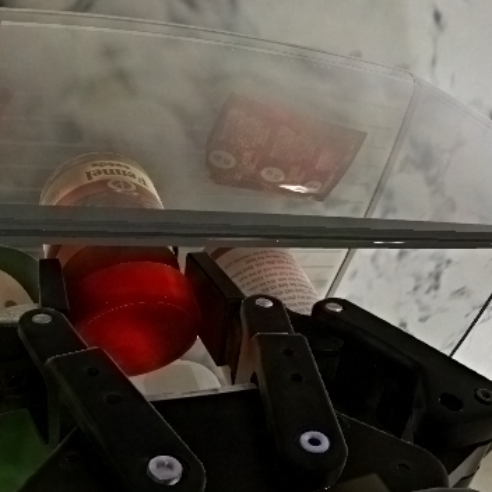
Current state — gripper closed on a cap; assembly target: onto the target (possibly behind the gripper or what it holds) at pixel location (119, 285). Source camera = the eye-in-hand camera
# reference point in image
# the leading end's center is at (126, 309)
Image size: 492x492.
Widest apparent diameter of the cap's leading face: 138 px
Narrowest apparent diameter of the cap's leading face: 83 px
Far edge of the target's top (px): (130, 325)
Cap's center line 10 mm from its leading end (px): (132, 334)
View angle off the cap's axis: 53°
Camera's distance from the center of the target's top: 16.4 cm
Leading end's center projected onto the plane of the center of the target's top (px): (124, 302)
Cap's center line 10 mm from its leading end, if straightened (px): (132, 331)
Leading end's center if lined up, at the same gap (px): (121, 291)
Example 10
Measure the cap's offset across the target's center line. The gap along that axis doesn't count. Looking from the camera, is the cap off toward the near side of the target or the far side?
Far side
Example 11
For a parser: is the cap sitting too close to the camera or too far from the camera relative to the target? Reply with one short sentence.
It is too far from the camera.
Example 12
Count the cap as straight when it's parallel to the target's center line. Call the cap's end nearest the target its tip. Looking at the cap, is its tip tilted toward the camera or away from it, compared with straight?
toward
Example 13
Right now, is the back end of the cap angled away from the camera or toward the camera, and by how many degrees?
Away from the camera, 7 degrees
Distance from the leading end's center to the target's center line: 8.2 mm
